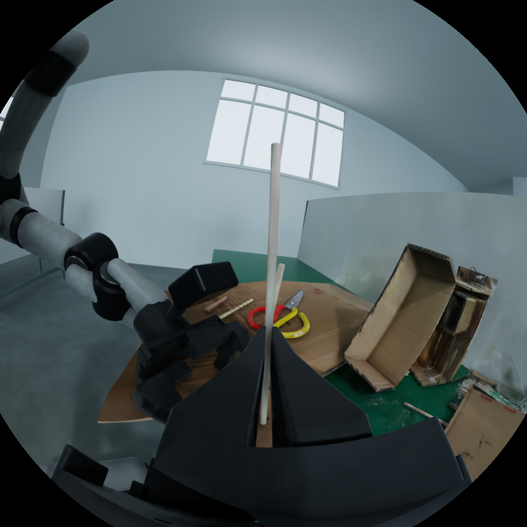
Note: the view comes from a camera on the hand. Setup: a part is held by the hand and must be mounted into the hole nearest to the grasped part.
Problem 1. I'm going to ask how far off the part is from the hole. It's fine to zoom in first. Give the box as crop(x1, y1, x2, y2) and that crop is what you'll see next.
crop(210, 390, 310, 490)
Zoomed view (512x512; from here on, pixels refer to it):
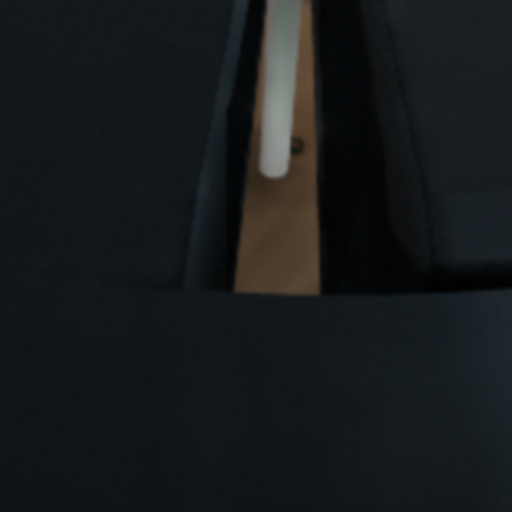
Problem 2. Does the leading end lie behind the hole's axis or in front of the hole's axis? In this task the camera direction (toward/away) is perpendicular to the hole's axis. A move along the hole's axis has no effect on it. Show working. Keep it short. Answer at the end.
Leading end at (273, 168), hole at (291, 144)
Gap along the axis ≈ 3.1 mm
Pushed straight in, it lands at (271, 177)
Its miss has a component of 37.3 px toward the viewer
Scale that way ≈ 4.43 px/mm
Offset = 37.3 / 4.43 = 8.4 mm
Answer: in front
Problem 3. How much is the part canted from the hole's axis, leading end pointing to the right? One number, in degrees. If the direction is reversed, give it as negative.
5
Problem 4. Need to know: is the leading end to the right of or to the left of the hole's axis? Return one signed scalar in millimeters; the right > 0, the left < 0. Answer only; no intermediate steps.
-1.8
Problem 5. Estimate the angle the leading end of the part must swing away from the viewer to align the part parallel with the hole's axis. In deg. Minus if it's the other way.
-6
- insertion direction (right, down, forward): [-0.15, 0.97, 0.20]
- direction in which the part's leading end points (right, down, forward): [-0.03, 0.96, 0.28]
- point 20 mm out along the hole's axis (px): (311, 77)
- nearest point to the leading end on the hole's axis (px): (294, 134)
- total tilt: 8 degrees
